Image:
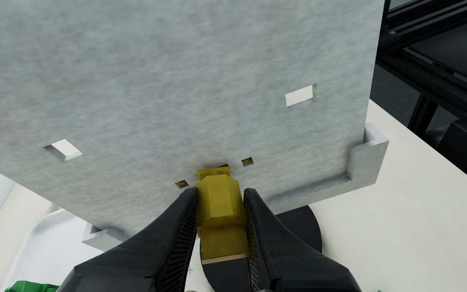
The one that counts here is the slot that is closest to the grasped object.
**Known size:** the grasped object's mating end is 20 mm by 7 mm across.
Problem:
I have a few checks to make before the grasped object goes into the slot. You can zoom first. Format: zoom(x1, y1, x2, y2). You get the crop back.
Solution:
zoom(70, 100, 250, 280)
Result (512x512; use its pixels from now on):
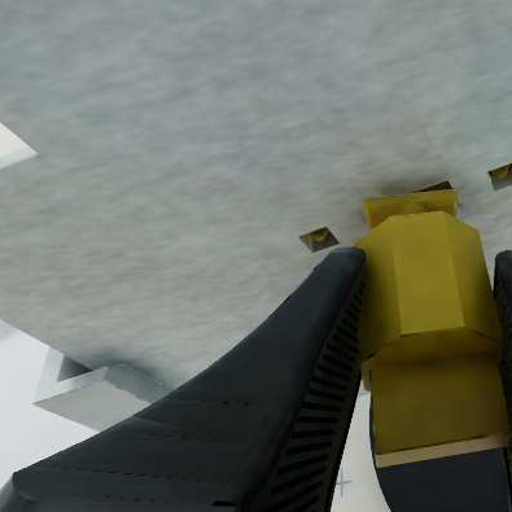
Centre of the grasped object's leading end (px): [409, 200]
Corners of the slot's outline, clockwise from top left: [359, 212], [448, 182], [460, 205], [375, 234]
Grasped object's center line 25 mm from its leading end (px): [423, 300]
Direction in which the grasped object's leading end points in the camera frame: [-0.17, -0.68, 0.71]
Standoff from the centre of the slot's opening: 3 mm
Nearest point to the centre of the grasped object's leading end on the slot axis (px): [412, 218]
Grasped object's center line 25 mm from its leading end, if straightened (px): [422, 299]
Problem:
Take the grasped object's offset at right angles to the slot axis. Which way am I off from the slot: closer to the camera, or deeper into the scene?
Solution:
Closer to the camera.
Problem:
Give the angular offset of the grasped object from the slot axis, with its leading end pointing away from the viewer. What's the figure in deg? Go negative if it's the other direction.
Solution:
-0.9
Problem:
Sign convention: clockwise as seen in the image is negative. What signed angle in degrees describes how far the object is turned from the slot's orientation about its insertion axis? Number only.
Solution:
-20.3
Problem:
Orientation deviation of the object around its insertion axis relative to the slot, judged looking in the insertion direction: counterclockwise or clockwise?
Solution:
clockwise
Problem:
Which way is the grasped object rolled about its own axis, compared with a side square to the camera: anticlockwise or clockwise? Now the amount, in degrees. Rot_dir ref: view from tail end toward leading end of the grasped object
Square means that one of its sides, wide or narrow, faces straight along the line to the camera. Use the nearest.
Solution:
4.3° clockwise
